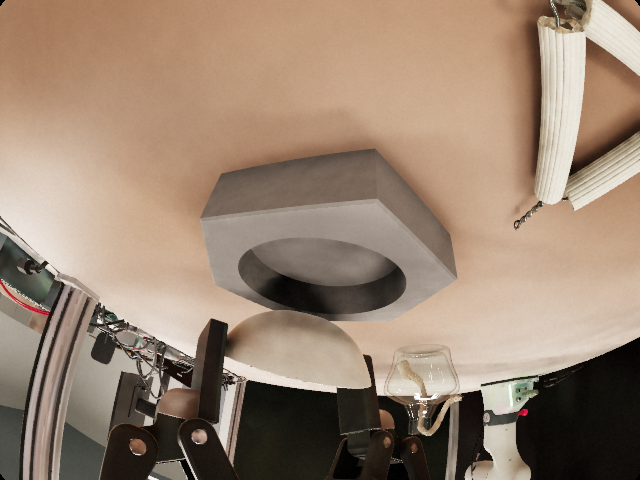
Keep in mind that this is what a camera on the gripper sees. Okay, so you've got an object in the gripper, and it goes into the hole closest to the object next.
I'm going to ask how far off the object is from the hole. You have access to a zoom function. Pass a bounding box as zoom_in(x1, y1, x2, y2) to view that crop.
zoom_in(170, 150, 490, 470)
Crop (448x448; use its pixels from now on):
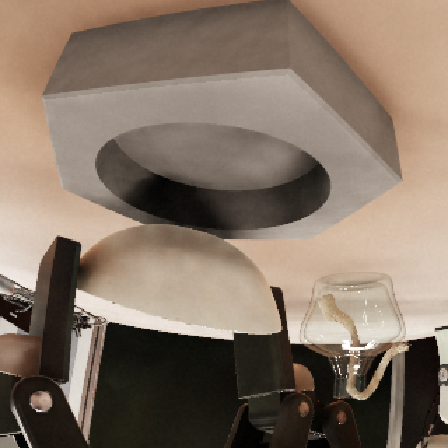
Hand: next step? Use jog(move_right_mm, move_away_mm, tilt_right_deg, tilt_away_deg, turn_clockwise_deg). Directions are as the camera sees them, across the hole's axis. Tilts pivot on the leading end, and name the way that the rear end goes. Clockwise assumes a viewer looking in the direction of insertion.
jog(4.6, -20.8, 5, -11, 0)
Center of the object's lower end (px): [189, 231]
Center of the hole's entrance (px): [211, 190]
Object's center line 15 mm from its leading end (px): [178, 278]
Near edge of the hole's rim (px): [223, 124]
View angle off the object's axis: 83.3°
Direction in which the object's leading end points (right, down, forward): [0.21, -0.90, 0.39]
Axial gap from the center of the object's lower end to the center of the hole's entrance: 0.0056 m
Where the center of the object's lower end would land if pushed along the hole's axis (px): [192, 215]
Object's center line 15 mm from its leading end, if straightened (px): [182, 278]
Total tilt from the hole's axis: 12.0°
